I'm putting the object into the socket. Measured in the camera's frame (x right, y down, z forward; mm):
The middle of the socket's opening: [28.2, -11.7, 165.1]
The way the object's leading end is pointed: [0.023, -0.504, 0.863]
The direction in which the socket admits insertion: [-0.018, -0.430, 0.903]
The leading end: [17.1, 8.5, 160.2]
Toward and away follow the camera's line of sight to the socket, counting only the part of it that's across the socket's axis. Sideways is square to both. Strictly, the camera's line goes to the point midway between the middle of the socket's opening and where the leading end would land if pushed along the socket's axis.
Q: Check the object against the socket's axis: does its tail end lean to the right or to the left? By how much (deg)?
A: Left, 3.9°
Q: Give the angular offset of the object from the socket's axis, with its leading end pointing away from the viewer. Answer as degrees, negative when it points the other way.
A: -3.7
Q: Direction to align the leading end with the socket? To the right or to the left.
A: Right
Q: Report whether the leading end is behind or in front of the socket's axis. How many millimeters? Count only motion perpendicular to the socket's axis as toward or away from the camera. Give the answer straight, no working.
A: Behind, 11.2 mm
